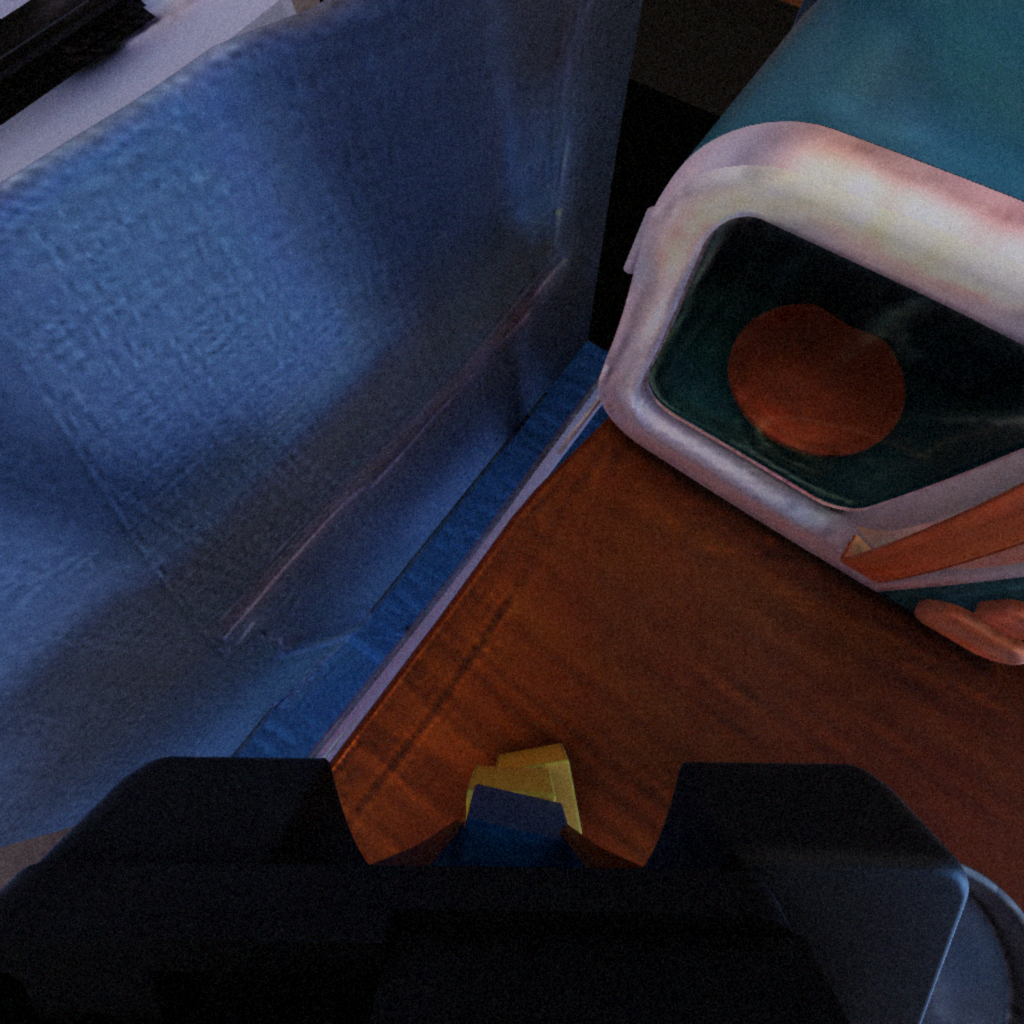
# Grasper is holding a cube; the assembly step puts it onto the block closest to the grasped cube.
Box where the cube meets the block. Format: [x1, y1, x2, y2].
[390, 720, 640, 970]
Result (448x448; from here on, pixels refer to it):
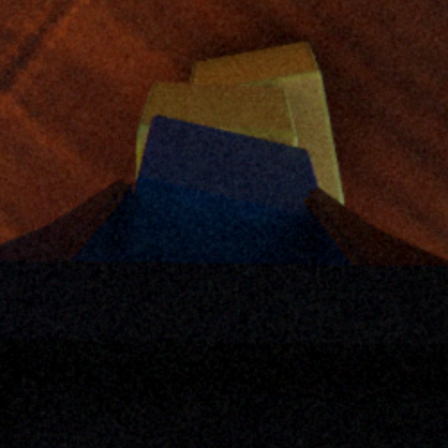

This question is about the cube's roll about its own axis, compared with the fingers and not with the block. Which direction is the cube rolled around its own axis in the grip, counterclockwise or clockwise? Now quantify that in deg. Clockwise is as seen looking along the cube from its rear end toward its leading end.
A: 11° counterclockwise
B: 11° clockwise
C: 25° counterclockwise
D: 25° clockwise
B

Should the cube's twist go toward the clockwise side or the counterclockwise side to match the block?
counterclockwise

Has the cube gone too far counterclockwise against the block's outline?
No

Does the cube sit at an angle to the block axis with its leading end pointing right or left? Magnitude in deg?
left, 1°

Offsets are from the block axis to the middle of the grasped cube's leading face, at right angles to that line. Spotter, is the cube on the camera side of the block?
Yes
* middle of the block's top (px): x=216, y=226
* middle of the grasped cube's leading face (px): x=214, y=223
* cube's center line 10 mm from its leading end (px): x=213, y=251
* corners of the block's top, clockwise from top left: x=136, y=125, x=297, y=127, x=300, y=333, x=130, y=330
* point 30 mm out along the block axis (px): x=213, y=322
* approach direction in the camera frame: [0.01, 0.27, 0.96]
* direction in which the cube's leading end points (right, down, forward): [0.00, 0.25, 0.97]

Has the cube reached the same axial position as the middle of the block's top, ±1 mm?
yes
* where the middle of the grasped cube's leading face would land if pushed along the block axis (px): x=214, y=221
